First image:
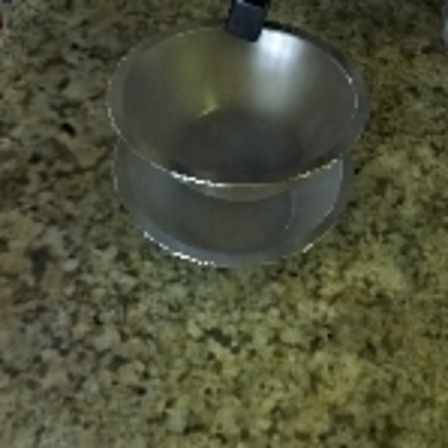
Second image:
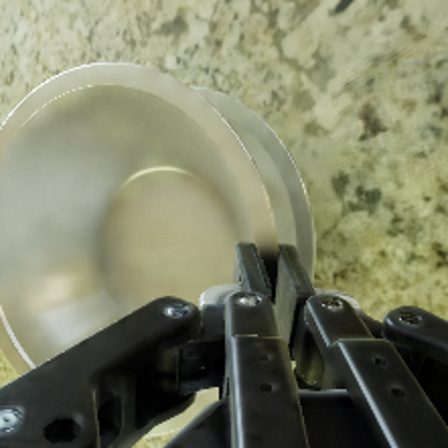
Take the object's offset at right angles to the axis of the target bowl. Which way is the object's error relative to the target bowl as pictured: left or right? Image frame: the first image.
Right
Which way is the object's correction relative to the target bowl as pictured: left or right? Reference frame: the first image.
Left
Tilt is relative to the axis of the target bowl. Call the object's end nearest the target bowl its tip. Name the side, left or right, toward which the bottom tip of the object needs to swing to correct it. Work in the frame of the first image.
left
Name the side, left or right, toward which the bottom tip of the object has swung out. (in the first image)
right
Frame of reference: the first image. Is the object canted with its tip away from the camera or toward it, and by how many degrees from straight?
Tip toward the camera, 9°
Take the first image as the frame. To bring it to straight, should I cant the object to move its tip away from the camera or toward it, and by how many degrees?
Tip away from the camera, 9°
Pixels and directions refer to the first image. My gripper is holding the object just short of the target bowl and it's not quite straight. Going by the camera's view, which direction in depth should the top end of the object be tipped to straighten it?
Toward the camera
